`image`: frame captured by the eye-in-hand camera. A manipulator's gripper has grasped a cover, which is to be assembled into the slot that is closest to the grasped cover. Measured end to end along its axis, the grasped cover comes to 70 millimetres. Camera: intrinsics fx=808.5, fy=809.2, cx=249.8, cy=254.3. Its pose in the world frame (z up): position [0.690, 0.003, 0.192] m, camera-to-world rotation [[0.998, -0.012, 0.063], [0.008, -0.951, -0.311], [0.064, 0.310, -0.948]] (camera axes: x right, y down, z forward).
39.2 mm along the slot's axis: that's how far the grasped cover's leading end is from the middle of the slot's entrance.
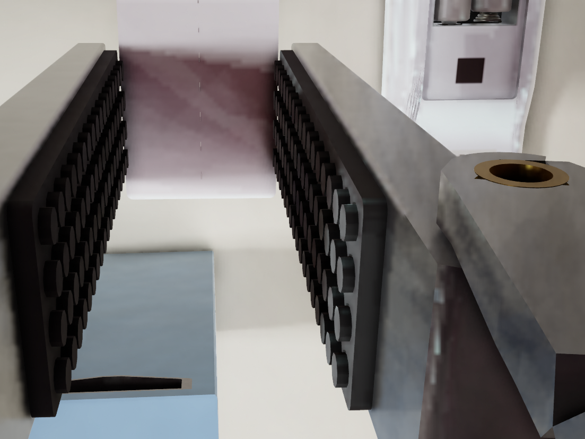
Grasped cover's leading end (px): [201, 197]
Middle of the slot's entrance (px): [110, 383]
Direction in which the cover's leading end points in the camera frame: [0.00, 0.95, 0.33]
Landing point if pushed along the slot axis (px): [209, 401]
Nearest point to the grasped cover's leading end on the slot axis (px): [95, 188]
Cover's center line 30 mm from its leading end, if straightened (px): [195, 15]
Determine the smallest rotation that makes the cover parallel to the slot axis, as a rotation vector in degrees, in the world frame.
[-1, 0, 1]
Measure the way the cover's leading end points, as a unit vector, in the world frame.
[0.01, -1.00, -0.02]
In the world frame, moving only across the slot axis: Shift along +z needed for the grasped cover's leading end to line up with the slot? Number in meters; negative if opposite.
-0.0091
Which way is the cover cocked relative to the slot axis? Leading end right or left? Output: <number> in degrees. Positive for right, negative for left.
-1
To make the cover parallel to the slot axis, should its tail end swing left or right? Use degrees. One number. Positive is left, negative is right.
1
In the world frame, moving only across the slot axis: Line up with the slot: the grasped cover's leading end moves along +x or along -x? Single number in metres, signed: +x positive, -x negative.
-0.0192
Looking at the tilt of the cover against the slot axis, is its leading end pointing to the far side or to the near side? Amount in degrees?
Far side, 1°
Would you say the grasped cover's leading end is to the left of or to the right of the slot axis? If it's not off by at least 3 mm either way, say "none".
Right
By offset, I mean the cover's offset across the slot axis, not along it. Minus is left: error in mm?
18.5 mm
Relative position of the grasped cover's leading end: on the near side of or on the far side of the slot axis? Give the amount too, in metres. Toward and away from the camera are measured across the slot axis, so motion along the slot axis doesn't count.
Near side, 0.0104 m
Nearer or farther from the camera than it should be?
nearer
